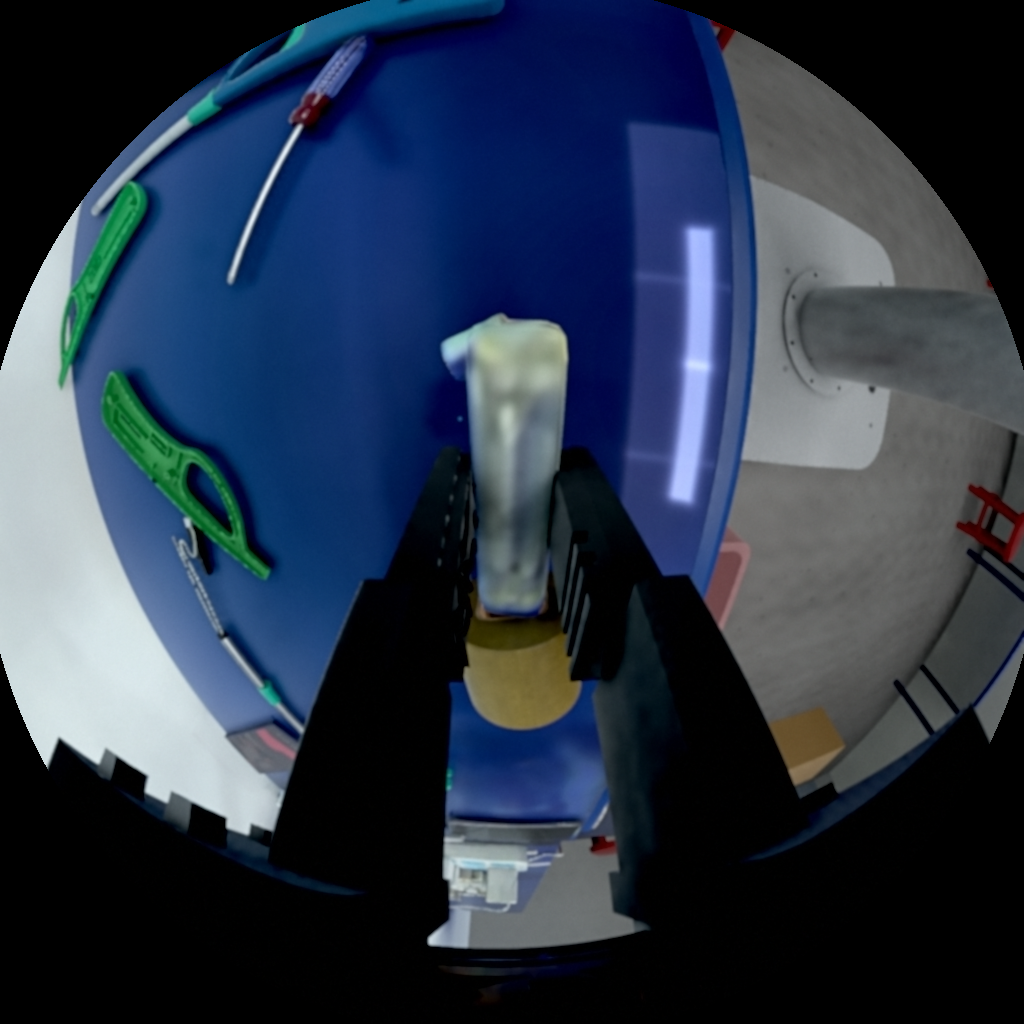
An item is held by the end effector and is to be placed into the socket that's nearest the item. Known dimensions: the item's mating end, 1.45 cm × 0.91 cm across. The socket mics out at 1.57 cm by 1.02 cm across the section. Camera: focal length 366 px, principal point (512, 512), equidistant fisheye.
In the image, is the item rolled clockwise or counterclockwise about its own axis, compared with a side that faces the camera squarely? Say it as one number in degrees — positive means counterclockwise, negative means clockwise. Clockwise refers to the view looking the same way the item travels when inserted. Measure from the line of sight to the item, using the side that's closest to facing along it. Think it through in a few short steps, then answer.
Across its leading end, its midline runs from (485, 601) to (540, 607)
Square to the camera, that would run from (485, 604) to (540, 605)
So it's rolled about 7° clockwise
So: -7
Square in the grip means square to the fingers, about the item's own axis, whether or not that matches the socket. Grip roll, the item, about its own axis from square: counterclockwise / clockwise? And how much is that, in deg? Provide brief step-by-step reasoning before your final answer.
Across its leading end, its midline runs from (485, 601) to (540, 607)
Square in the fingers, that would run from (485, 605) to (540, 604)
So it's rolled about 9° clockwise
So: 9 degrees clockwise
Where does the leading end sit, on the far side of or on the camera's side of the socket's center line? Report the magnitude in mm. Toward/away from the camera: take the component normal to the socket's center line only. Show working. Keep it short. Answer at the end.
Leading end at (512, 604), socket at (512, 603)
Gap along the axis ≈ 1.4 mm
Pushed straight in, it lands at (513, 609)
Its miss has a component of 6.5 px towards the camera
Scale that way ≈ 2.58 px/mm
Offset = 6.5 / 2.58 = 2.5 mm
So: 2.5 mm to the camera's side
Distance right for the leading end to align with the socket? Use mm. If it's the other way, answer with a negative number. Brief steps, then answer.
Leading end at (512, 604), socket at (512, 603)
Gap along the axis ≈ 1.4 mm
Pushed straight in, it lands at (513, 609)
Its miss has a component of 0.1 px right
Scale that way ≈ 4.15 px/mm
Offset = 0.1 / 4.15 = 0.0 mm
So: 0.0
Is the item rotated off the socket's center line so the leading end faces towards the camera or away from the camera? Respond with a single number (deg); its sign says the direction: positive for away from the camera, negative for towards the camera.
13
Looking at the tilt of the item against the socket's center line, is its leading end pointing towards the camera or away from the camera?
Away
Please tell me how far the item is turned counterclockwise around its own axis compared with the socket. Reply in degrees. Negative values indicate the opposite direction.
-8
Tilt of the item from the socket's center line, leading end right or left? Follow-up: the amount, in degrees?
6 degrees left
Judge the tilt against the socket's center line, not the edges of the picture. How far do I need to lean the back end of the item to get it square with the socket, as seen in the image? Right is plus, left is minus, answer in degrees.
-6°
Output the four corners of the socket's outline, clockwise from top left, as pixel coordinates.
(482, 593), (542, 587), (545, 613), (479, 619)
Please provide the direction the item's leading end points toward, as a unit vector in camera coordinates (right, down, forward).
[-0.01, 0.80, 0.59]
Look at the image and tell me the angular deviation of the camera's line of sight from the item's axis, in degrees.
39
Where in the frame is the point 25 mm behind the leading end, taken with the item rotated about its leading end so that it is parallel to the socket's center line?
(498, 508)
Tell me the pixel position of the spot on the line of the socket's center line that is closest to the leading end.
(511, 598)
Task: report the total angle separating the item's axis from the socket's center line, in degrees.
14
